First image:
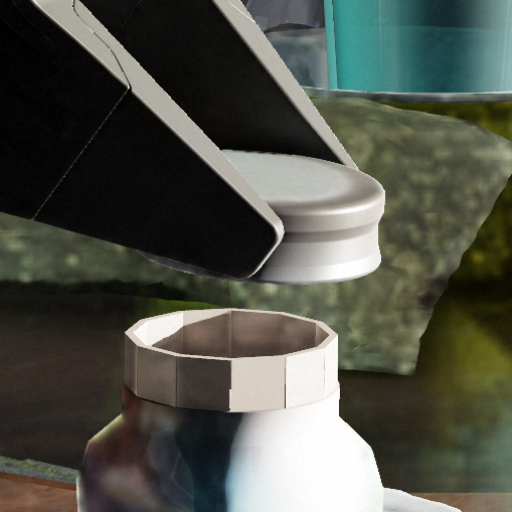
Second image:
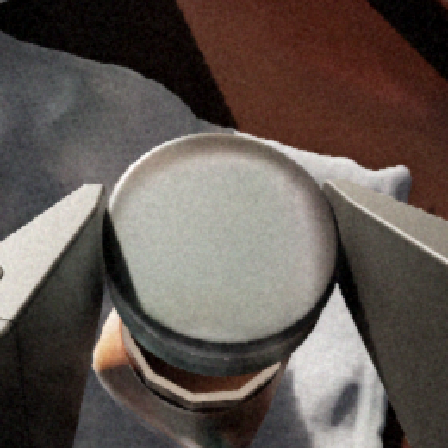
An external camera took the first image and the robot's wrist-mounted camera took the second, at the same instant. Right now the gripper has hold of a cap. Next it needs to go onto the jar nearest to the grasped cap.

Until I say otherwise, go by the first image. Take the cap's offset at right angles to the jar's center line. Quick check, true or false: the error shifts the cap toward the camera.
True
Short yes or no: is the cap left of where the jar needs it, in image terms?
No
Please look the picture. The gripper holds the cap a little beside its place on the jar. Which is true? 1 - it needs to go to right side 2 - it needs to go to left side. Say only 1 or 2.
2
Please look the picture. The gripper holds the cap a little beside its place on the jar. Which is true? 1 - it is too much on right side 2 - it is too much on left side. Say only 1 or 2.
1
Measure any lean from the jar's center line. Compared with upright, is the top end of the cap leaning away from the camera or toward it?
toward
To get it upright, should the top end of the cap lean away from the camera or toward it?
away
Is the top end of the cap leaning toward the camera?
Yes
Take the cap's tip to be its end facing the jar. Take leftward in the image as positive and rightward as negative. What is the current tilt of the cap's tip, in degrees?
4°
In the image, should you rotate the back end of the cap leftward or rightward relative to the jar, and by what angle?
Leftward, 4°
